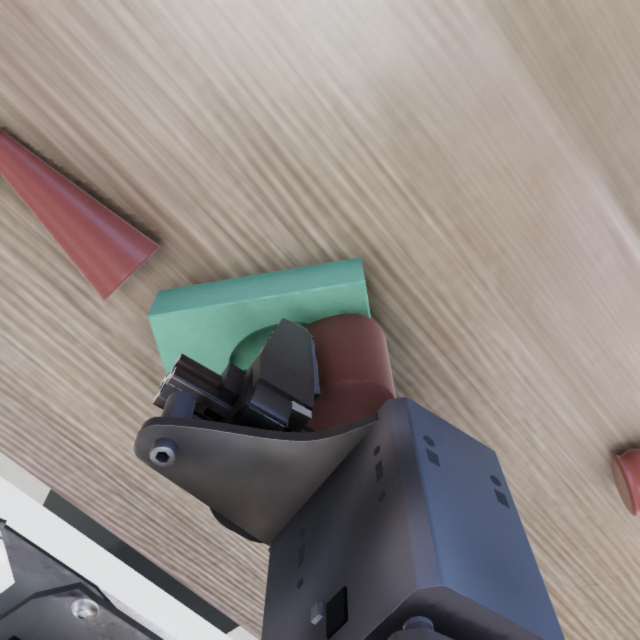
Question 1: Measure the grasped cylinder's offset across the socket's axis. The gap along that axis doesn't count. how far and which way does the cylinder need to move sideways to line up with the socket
18.2 mm left

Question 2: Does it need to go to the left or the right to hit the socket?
left

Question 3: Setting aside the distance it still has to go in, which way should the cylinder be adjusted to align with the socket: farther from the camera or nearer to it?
Farther
